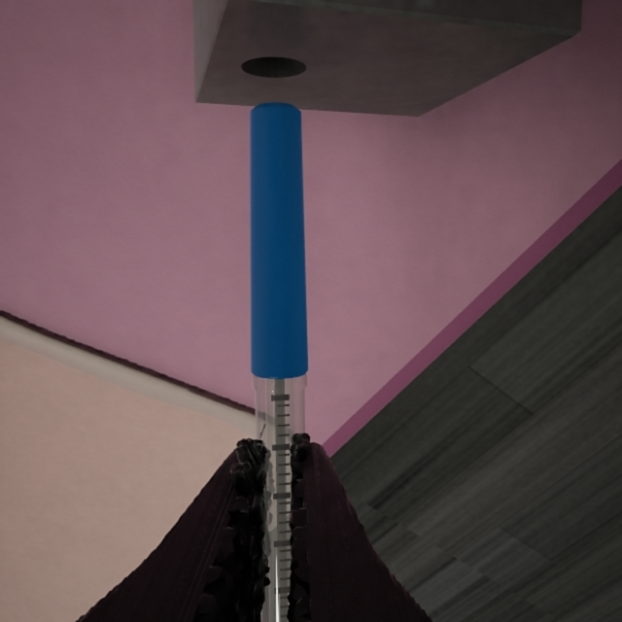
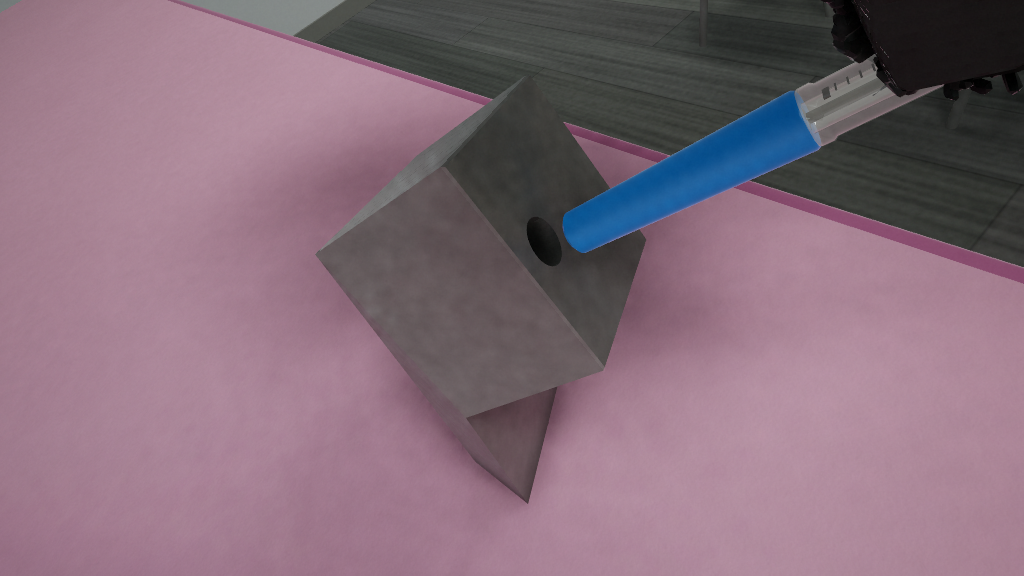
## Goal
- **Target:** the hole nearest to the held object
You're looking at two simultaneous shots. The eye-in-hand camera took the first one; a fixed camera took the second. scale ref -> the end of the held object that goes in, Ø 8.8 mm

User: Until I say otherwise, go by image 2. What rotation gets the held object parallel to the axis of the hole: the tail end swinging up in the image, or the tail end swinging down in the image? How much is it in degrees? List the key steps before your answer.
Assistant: Leading end at (573, 234)
30 mm back along its center line: (733, 155)
If it were straight, that would be at (731, 152)
The difference has a component of 3.0 px down in the image
At about 6.73 px/mm, that's 3.0 / 6.73 = 0.4 mm
Its tail end leans asin(0.4 / 30) = 1° that way, so its leading end points up in the image
Final answer: up, 1 degree
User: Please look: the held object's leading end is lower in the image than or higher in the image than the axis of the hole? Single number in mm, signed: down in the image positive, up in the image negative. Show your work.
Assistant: Leading end at (573, 234), hole at (544, 241)
Gap along the axis ≈ 5.3 mm
Pushed straight in, it lands at (550, 246)
Its miss has a component of 6.6 px down in the image
Scale that way ≈ 5.57 px/mm
Offset = 6.6 / 5.57 = 1.2 mm
Final answer: +1.2
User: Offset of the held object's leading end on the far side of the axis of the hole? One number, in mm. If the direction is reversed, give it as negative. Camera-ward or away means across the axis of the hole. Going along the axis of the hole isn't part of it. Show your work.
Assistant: Image 2: leading end at (573, 234), hole at (544, 241)
Image 1: leading end at (275, 107), hole at (273, 67)
Let g be the gap along the axis, d the offset away from image 2's camera, and s the offset downward in image 2
s ≈ 1.2 mm
In image 2 it looks 5.0 mm out along the axis: 0.85 g + 0.52 d = 5.0
In image 1 it looks 0.2 mm across the axis (right is positive): 0.85 d - 0.52 s = 0.2
Solving: g = 5.3 mm, d = 1.0 mm
Final answer: +1.0
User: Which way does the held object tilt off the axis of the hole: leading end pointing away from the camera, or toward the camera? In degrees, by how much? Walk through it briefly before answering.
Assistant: If it were straight, the held object would be seen about 61° from end-on
It's seen about 62° from end-on
Its tail end leans 62 - 61 = 1° away from the camera, so its leading end points toward the camera
Final answer: toward, 1 degree
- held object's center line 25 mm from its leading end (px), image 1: (278, 272)
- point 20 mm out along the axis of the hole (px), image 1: (275, 204)
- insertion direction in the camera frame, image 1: [0.00, -1.00, -0.09]
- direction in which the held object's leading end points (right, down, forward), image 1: [-0.01, -0.99, -0.11]
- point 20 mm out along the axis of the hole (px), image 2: (638, 192)
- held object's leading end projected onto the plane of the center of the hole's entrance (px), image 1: (275, 71)
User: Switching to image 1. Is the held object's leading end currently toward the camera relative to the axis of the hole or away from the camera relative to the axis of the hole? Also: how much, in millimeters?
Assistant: away, 1.5 mm
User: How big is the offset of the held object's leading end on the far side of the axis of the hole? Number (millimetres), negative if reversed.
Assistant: +1.5
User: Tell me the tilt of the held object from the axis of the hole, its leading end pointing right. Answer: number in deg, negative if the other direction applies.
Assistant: 0
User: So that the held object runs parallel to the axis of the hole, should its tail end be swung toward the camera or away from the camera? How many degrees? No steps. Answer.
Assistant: toward, 1 degree
